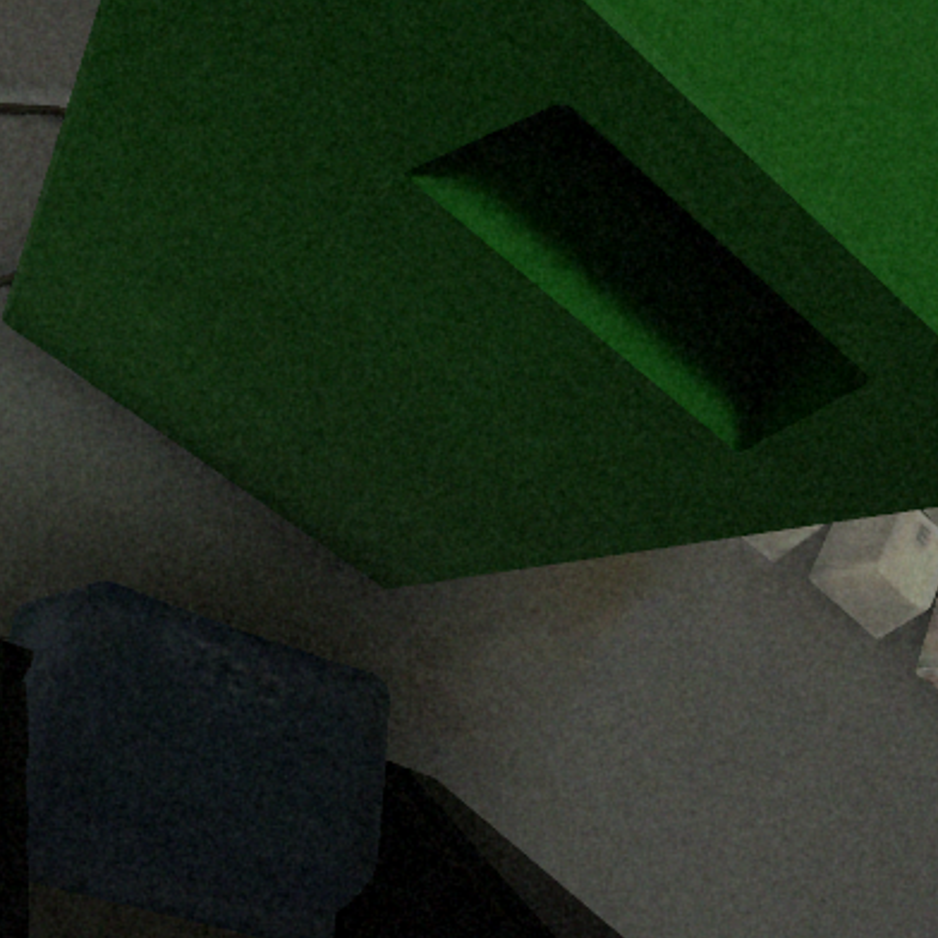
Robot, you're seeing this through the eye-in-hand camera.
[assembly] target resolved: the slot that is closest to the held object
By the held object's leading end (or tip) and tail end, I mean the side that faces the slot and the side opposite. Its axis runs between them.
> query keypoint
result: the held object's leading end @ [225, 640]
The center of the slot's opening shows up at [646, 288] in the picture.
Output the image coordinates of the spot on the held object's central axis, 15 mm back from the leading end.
[186, 853]
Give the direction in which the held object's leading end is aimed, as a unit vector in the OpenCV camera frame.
[0.16, -0.87, 0.47]
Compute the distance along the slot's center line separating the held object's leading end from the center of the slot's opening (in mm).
28.8 mm
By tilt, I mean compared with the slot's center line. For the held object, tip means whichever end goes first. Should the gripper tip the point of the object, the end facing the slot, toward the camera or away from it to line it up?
Toward the camera
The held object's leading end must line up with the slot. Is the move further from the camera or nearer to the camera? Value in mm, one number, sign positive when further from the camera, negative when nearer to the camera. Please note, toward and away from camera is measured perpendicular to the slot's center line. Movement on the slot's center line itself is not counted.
-15.3
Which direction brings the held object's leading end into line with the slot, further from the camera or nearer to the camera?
Nearer
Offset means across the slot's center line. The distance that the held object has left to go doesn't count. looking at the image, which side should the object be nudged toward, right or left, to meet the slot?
right
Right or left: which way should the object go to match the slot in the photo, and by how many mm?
Right, 13.0 mm
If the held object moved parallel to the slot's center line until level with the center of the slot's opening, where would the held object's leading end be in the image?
[408, 323]
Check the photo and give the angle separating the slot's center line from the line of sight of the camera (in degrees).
52 degrees
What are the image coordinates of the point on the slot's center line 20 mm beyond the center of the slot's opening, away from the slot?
[507, 562]
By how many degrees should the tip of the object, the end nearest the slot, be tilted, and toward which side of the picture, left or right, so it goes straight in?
19° to the right
